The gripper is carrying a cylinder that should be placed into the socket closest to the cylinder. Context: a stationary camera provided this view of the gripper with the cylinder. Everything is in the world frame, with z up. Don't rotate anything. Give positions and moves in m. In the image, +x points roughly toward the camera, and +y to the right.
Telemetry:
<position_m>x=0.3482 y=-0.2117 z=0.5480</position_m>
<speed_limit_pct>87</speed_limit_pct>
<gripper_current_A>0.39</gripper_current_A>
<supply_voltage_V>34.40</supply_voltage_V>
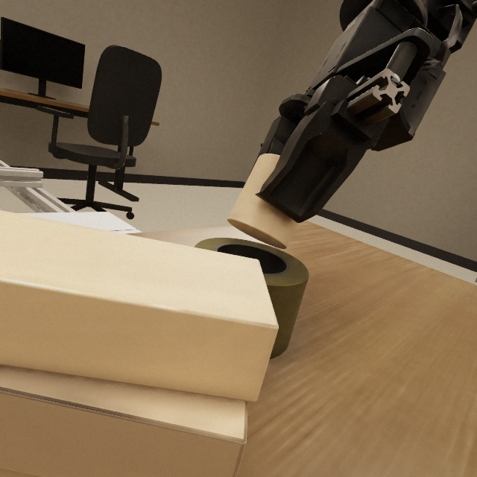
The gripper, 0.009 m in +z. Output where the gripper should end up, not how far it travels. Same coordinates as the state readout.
x=0.3482 y=-0.2117 z=0.5570
